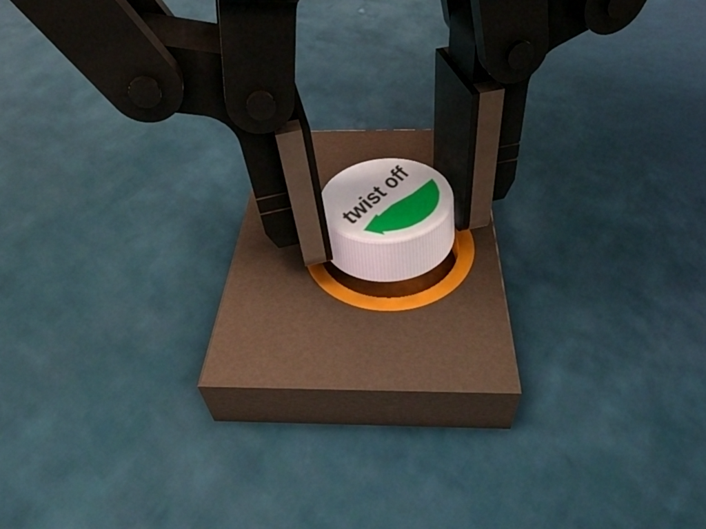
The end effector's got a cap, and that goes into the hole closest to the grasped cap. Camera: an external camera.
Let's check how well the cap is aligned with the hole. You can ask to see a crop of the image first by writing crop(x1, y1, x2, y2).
crop(260, 110, 520, 370)
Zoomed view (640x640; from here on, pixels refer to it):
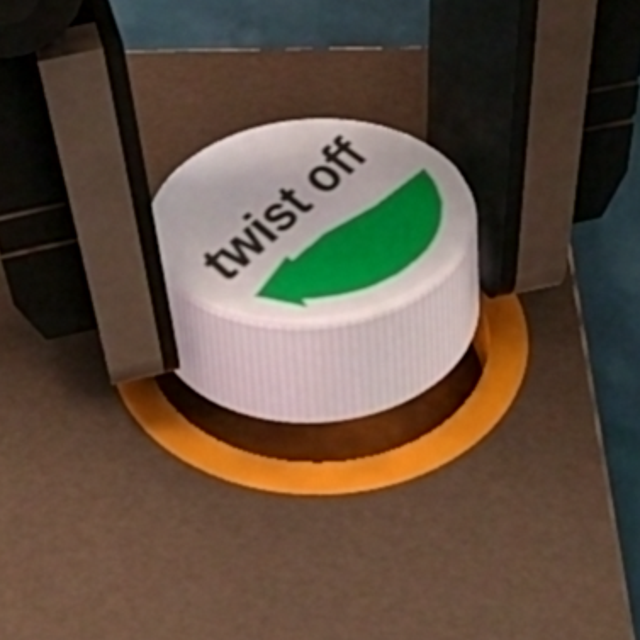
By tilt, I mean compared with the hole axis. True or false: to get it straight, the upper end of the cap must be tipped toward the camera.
True
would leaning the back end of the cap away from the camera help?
no
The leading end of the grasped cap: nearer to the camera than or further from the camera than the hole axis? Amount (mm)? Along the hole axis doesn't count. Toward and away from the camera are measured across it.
0.0 mm
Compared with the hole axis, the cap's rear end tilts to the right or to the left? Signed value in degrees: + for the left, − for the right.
2.2
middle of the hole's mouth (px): [316, 330]
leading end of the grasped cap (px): [315, 306]
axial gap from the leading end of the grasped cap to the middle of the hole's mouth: 3.5 mm
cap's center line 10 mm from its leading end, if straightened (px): [314, 232]
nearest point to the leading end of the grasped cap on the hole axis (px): [316, 306]
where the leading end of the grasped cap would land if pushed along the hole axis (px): [315, 330]
